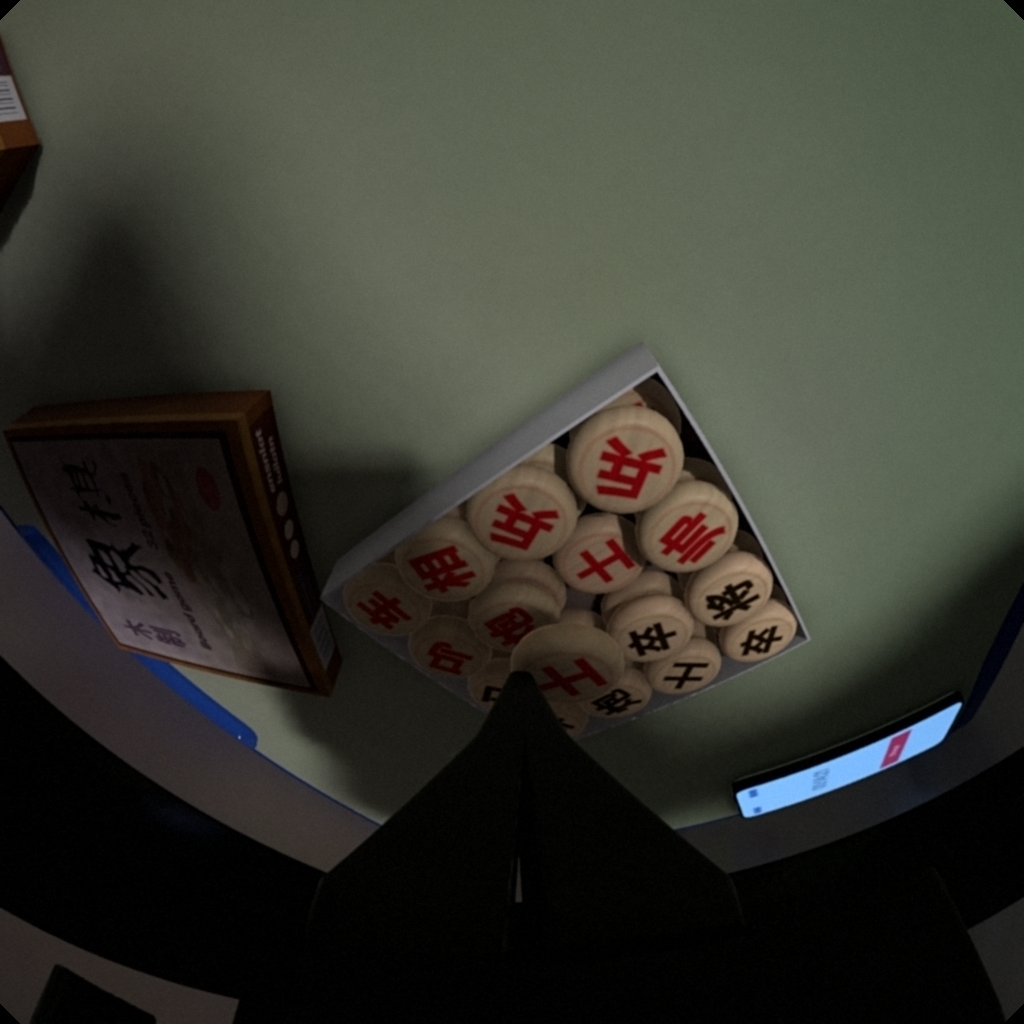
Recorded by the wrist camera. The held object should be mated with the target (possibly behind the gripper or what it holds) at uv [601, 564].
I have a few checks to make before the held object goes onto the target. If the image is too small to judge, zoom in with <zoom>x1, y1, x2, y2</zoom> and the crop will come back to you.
<zoom>380, 420, 690, 730</zoom>
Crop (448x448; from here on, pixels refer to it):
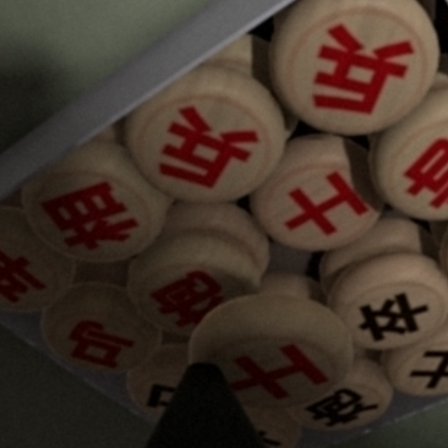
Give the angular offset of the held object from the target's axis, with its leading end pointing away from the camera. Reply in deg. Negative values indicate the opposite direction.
-1
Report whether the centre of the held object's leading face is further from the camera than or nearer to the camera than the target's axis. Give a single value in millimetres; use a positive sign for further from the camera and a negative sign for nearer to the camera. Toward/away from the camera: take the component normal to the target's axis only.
4
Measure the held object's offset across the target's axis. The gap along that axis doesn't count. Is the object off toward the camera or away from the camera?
away from the camera
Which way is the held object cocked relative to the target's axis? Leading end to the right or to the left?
Right
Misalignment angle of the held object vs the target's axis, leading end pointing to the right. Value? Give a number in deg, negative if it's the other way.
2
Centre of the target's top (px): (319,208)
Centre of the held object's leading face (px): (271,335)
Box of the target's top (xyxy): [254, 157, 384, 254]
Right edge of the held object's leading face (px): (346,331)
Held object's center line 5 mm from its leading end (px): (270,360)
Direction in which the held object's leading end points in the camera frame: [0.09, -0.61, 0.79]
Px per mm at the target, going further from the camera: 3.9
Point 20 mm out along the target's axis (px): (329,288)
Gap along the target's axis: 26 mm
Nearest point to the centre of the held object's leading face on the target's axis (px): (333,317)
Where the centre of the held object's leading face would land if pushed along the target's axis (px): (267,227)
